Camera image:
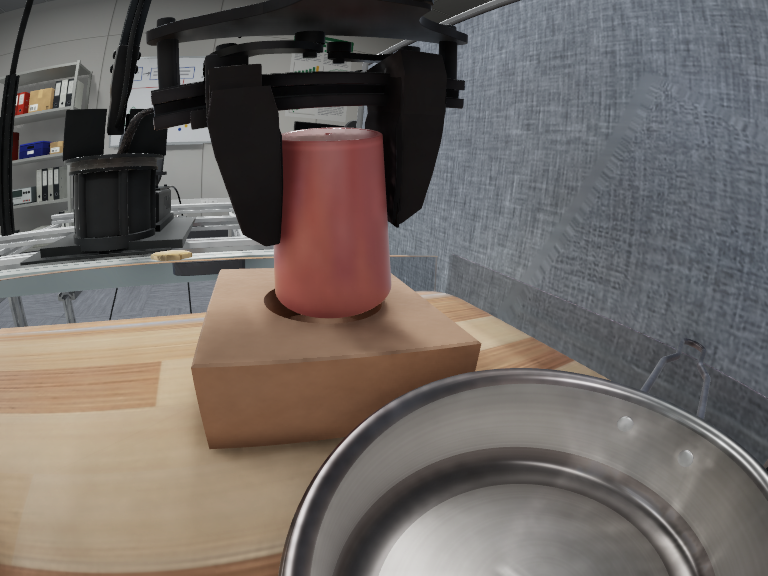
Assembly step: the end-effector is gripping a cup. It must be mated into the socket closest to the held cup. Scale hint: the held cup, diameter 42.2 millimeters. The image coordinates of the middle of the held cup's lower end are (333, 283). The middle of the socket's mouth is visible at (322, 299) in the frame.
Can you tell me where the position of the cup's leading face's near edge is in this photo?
(333, 319)

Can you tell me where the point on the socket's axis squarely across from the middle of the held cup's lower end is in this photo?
(323, 284)

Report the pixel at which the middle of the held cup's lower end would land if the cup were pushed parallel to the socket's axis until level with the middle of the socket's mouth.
(332, 298)

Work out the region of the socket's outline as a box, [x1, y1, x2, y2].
[263, 281, 381, 323]

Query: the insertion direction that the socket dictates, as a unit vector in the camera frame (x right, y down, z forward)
[-0.09, 0.95, 0.31]

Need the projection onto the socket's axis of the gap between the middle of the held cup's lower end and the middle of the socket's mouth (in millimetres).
5.8 mm

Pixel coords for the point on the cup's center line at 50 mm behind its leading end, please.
(328, 142)

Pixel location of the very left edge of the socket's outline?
(264, 296)

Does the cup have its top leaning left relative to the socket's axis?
Yes

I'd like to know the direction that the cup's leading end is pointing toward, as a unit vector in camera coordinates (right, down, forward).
[-0.03, 0.84, 0.54]

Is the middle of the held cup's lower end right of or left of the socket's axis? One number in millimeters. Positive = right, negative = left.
3.4

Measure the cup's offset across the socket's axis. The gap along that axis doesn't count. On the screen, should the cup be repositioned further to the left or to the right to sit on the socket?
It should be repositioned further to the left.

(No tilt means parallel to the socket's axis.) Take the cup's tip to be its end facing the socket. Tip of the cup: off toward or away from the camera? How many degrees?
Away, 14°

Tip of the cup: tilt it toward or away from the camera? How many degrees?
Toward, 14°

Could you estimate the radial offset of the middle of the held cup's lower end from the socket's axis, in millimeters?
3.8 mm

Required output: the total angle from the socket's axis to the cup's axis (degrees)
15°
